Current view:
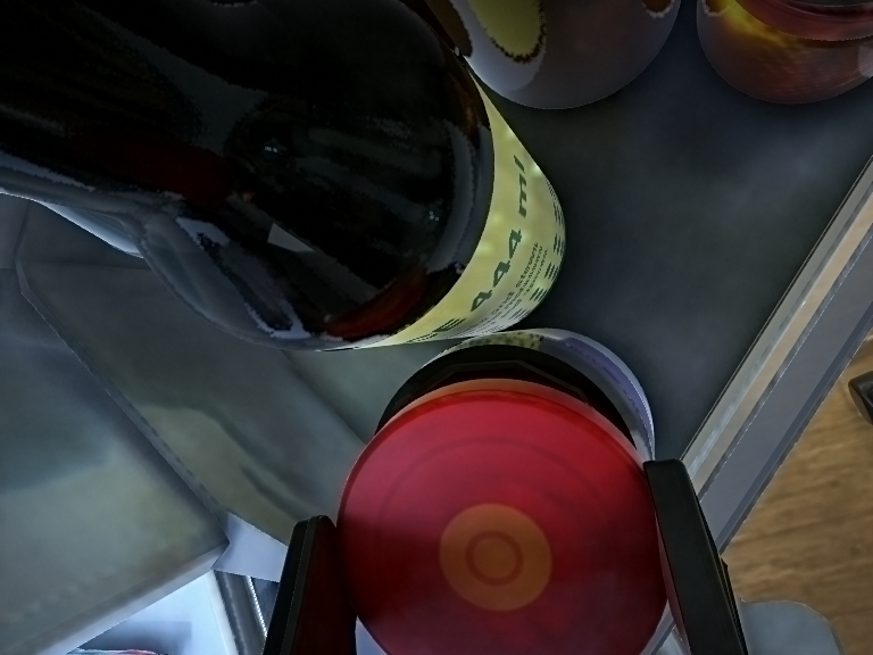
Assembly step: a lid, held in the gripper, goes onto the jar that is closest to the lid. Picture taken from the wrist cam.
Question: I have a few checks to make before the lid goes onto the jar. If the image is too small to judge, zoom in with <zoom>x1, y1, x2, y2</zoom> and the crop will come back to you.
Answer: <zoom>250, 175, 730, 655</zoom>
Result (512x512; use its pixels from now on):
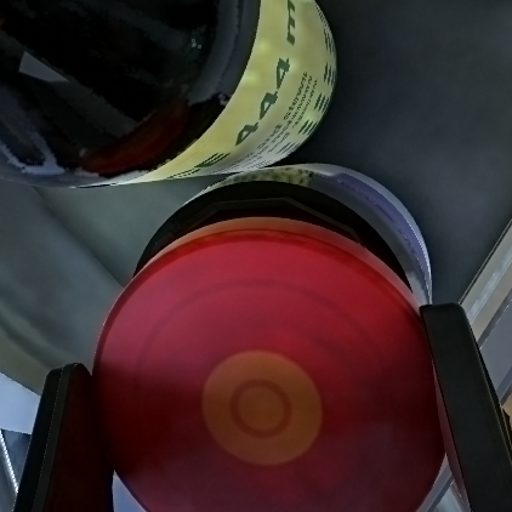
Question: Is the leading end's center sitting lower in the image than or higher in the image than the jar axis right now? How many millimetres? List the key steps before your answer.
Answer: Leading end at [268, 381], jar at [256, 337]
Gap along the axis ≈ 9.8 mm
Pushed straight on, it lands at [277, 367]
Its miss has a component of 27.8 px toward the bottom of the picture
Scale that way ≈ 4.92 px/mm
Offset = 27.8 / 4.92 = 5.7 mm
=> 5.7 mm lower
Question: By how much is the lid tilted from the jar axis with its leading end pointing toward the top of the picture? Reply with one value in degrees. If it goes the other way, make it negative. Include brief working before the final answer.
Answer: Leading end at [268, 381]
10 mm back along its center line: [261, 406]
If it were straight, that would be at [256, 398]
The difference has a component of 7.4 px toward the bottom of the picture
At about 5.67 px/mm, that's 7.4 / 5.67 = 1.3 mm
Its tail end leans asin(1.3 / 10) = 7° that way, so its leading end points toward the top of the picture
=> 7
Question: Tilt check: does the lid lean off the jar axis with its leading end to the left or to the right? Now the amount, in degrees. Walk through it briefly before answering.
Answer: Leading end at [268, 381]
10 mm back along its center line: [261, 406]
If it were straight, that would be at [256, 398]
The difference has a component of 4.7 px to the right
At about 5.6 px/mm, that's 4.7 / 5.6 = 0.8 mm
Its tail end leans asin(0.8 / 10) = 5° that way, so its leading end points to the left
=> 5° left
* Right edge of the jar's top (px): [403, 348]
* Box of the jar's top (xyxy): [127, 200, 399, 477]
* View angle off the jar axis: 19°
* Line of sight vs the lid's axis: 25°
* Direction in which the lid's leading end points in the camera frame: [0.21, -0.14, 0.97]
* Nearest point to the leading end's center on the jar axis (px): [245, 350]
